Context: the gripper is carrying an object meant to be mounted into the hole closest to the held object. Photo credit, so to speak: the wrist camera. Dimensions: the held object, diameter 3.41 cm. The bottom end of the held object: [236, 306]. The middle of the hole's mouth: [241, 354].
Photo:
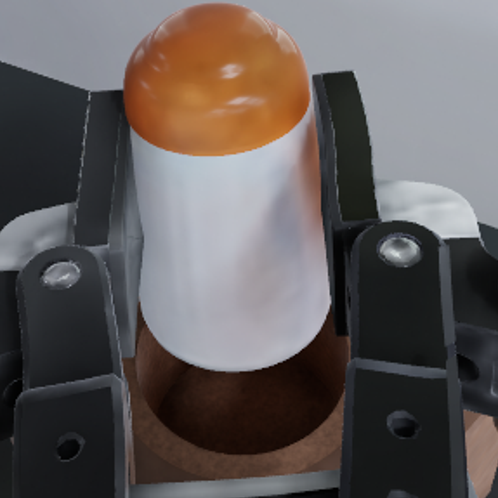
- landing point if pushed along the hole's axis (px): [237, 318]
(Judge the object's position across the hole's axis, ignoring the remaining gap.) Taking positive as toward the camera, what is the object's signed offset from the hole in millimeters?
-7 mm
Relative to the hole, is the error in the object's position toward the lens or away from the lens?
Away from the lens
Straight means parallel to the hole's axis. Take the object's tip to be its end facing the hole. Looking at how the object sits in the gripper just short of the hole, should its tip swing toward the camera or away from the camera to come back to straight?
Its tip should swing 10° away from the camera.
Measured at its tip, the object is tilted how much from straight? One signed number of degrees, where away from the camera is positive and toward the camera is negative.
-10°
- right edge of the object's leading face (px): [325, 299]
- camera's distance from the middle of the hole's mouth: 19.4 cm
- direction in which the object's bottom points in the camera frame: [0.11, 0.80, 0.58]
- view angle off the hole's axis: 31°
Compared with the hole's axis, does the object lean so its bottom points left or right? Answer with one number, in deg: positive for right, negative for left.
0
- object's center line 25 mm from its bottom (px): [226, 203]
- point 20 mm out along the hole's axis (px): [236, 290]
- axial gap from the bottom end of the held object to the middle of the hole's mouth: 4 mm
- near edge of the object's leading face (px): [242, 376]
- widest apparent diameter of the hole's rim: 213 px
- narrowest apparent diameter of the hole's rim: 188 px
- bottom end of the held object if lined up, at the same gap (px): [240, 342]
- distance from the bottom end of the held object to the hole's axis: 7 mm
